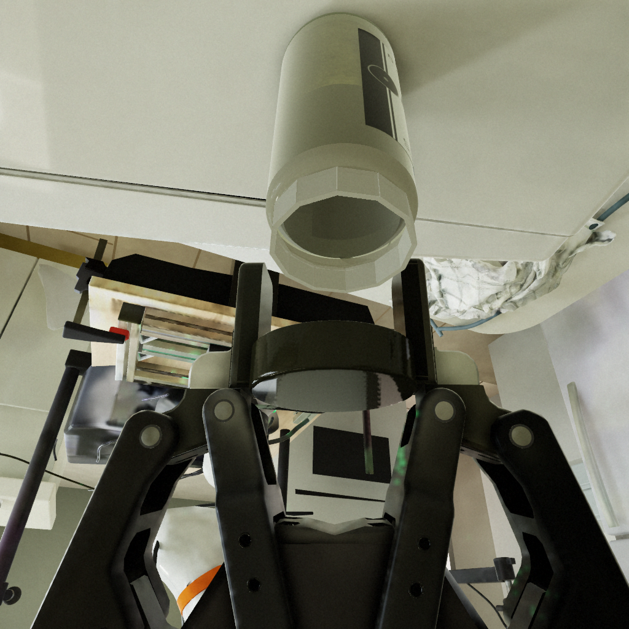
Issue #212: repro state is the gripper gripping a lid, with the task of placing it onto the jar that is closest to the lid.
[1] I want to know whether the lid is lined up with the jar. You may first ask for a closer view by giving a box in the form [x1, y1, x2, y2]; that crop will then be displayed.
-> [180, 80, 490, 390]
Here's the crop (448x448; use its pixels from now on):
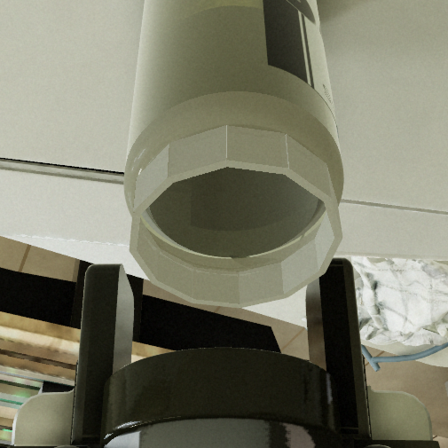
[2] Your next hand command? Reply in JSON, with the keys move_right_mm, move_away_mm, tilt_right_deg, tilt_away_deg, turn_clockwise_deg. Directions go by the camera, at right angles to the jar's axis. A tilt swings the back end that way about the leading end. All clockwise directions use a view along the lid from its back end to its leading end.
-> {"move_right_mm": 3.1, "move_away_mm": -21.7, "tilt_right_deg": 0, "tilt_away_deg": -9, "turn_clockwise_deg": 0}
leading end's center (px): (219, 394)
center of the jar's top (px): (234, 244)
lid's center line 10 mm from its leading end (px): (220, 444)
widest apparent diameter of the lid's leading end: 232 px
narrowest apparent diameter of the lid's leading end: 82 px
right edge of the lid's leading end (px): (335, 392)
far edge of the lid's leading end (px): (220, 428)
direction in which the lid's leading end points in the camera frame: [0.00, -0.90, 0.43]
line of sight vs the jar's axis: 48 deg
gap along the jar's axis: 19.1 mm
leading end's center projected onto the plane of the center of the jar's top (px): (219, 314)
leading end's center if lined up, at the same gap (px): (236, 330)
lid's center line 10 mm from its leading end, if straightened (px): (219, 441)
